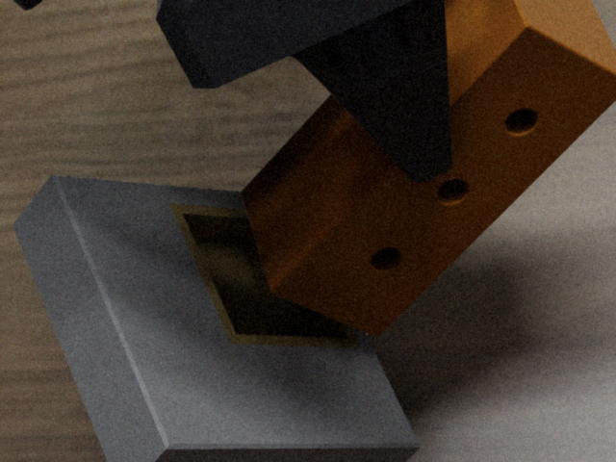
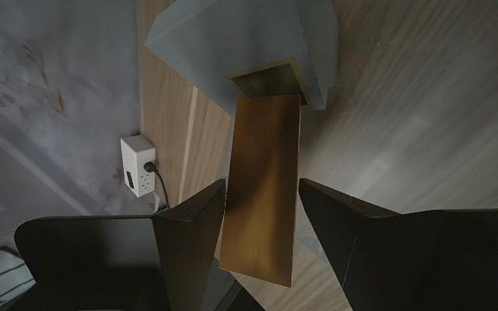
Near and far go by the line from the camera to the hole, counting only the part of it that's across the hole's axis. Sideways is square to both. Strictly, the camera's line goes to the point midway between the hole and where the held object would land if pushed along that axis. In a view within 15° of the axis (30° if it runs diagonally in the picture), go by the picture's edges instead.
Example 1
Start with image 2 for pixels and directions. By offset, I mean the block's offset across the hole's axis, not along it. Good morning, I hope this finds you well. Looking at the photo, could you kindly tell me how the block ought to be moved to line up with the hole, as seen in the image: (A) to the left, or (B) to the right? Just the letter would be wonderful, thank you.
A

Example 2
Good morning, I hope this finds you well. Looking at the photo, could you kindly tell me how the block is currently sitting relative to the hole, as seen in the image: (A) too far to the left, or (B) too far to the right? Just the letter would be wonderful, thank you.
B

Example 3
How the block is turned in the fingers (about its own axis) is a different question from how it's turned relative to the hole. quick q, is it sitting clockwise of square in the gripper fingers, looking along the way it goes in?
no

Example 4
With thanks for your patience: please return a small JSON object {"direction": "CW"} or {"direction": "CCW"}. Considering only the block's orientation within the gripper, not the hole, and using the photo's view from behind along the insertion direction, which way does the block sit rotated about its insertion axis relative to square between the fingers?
{"direction": "CCW"}

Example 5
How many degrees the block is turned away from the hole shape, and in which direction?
15° clockwise

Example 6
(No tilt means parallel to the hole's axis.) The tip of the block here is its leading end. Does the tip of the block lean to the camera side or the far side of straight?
It leans to the camera side, by 5°.

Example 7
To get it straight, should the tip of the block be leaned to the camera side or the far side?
Lean it 5° to the far side.

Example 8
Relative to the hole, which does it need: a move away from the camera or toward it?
toward

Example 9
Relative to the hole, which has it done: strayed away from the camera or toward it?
away

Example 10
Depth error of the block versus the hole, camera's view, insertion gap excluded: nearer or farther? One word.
farther

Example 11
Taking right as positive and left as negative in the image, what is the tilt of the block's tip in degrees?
-7°
